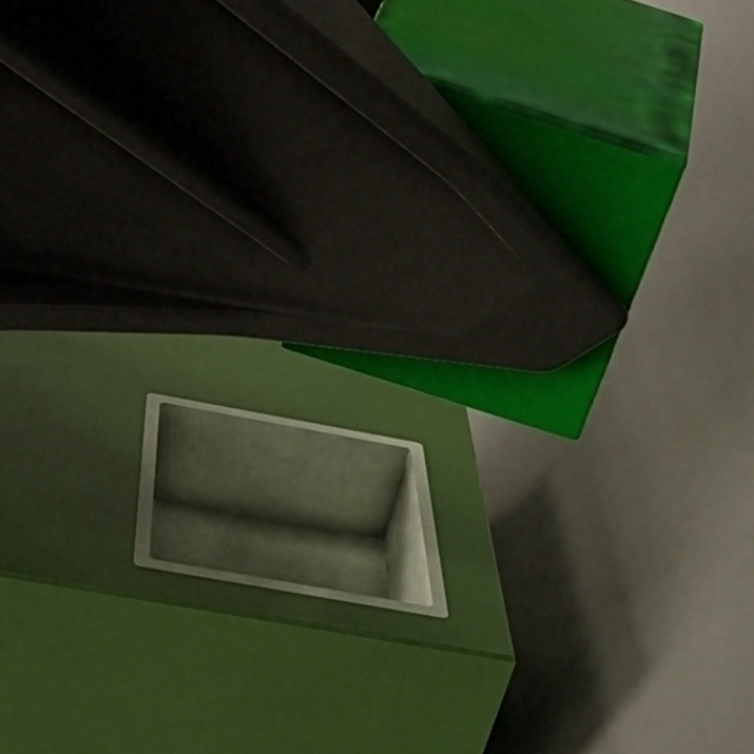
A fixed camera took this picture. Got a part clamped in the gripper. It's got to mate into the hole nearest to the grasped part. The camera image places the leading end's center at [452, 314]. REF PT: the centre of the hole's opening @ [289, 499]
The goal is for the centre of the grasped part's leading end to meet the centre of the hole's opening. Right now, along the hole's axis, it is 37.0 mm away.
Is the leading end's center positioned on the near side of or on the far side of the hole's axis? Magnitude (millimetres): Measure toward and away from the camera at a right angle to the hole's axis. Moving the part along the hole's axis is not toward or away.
Near side, 5.8 mm
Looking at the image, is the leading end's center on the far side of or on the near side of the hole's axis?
Near side
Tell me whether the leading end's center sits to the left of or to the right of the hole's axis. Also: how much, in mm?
Right, 13.9 mm
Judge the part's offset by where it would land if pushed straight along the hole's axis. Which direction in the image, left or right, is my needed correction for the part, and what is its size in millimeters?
Left, 13.9 mm
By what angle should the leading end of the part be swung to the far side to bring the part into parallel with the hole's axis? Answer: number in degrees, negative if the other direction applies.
-6.1
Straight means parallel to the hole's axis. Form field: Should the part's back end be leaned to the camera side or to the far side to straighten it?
The back end should be leaned 6.1° to the far side.
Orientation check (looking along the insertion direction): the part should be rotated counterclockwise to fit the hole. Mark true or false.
True
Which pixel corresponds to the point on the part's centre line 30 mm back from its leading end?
[519, 107]
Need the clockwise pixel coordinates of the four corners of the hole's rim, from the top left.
[159, 401], [410, 448], [433, 607], [148, 558]
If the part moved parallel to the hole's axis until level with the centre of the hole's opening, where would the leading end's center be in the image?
[380, 548]
